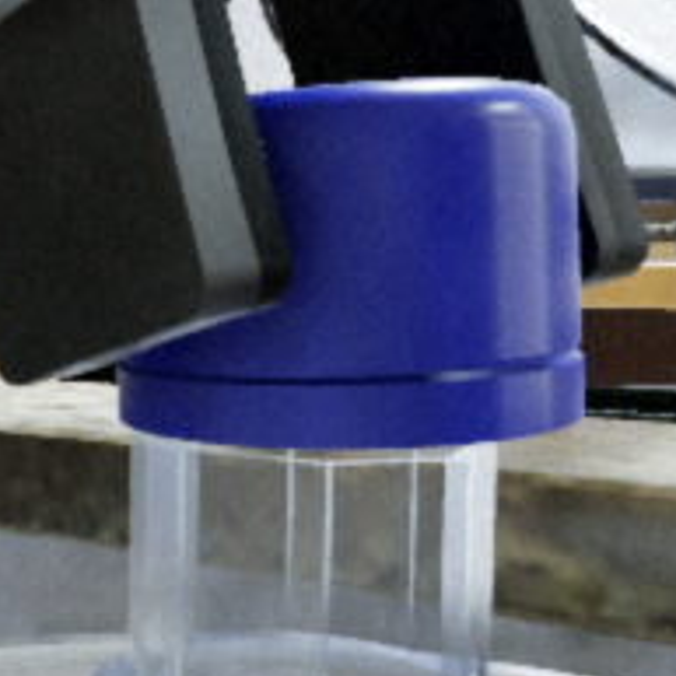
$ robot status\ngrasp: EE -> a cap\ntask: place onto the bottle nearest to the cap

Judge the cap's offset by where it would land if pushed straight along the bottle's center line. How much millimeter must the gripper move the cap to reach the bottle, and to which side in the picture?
2 mm to the left
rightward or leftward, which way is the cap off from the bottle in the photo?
rightward
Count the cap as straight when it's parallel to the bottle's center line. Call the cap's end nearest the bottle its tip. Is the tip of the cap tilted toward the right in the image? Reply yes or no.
yes
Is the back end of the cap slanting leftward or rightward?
It slants leftward.
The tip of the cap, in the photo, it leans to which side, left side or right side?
right
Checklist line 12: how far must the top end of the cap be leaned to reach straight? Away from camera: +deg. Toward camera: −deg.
2°
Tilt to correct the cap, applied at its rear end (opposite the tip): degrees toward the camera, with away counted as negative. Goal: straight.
-2°
